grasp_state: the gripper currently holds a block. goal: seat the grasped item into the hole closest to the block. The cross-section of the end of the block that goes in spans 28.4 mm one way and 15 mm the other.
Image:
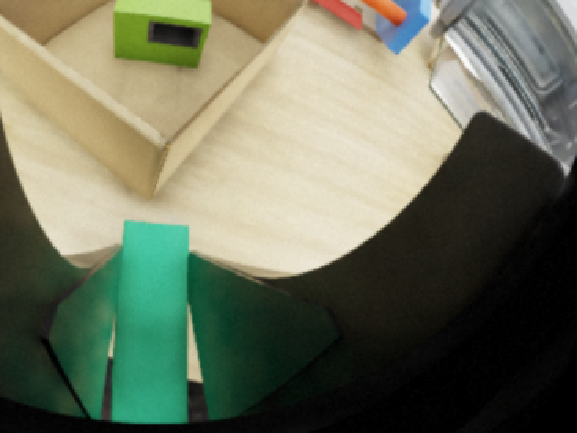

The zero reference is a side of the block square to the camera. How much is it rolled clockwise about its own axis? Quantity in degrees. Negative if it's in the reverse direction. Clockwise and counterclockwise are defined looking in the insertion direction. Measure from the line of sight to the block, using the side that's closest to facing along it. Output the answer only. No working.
2.1

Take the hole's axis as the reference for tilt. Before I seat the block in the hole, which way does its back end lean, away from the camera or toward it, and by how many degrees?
Toward the camera, by 10.3 degrees.

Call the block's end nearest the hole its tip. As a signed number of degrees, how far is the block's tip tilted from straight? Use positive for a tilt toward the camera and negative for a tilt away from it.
-10.3°
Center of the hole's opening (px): [174, 35]
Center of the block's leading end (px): [155, 228]
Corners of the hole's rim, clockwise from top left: [153, 23], [198, 29], [193, 46], [151, 40]
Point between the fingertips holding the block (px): [152, 256]
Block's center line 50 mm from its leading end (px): [150, 340]
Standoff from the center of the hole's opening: 124.0 mm
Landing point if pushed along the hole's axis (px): [173, 34]
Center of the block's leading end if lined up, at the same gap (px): [156, 228]
